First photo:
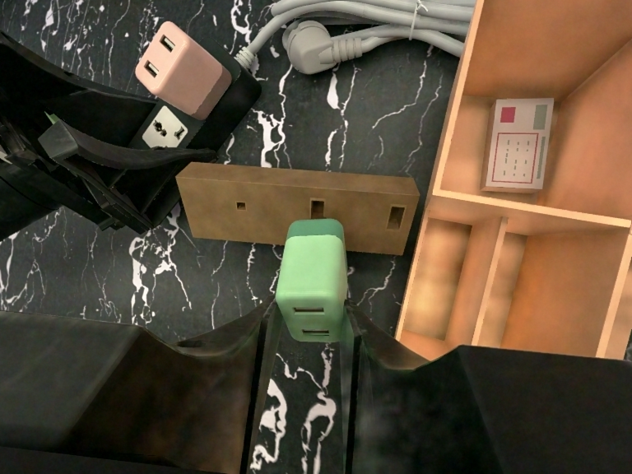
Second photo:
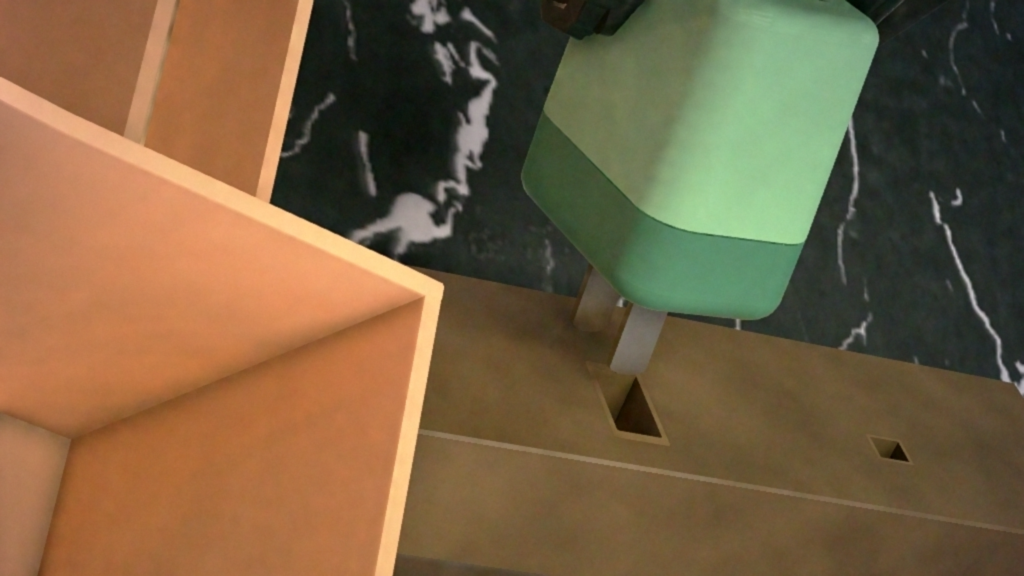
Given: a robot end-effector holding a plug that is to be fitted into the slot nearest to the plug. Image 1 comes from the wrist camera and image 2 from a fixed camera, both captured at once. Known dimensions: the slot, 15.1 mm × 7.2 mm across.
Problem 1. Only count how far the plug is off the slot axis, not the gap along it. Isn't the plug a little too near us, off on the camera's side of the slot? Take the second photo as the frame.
No

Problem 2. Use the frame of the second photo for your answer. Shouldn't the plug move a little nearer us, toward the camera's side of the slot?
Yes

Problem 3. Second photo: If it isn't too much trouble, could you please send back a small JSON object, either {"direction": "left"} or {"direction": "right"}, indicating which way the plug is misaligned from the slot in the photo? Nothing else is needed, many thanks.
{"direction": "left"}

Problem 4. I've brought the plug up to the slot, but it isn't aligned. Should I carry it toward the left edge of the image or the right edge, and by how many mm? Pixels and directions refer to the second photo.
The right edge, 6.1 mm

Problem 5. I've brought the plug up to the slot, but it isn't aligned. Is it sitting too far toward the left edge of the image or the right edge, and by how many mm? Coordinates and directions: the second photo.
The left edge, 6.1 mm

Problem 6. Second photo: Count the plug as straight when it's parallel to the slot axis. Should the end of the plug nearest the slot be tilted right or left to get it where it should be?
left

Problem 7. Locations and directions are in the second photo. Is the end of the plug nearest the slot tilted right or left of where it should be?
right

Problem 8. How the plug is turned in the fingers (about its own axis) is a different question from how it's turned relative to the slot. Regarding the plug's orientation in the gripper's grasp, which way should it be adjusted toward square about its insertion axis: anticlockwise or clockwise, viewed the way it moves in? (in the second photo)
Clockwise

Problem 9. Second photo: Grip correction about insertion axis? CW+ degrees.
+9°

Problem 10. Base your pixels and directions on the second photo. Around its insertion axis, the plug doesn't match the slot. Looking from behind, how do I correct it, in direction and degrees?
Clockwise by 10°

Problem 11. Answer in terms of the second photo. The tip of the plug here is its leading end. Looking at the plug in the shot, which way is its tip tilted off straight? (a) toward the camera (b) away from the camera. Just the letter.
a

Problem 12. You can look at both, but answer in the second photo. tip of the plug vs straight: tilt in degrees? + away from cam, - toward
-6°
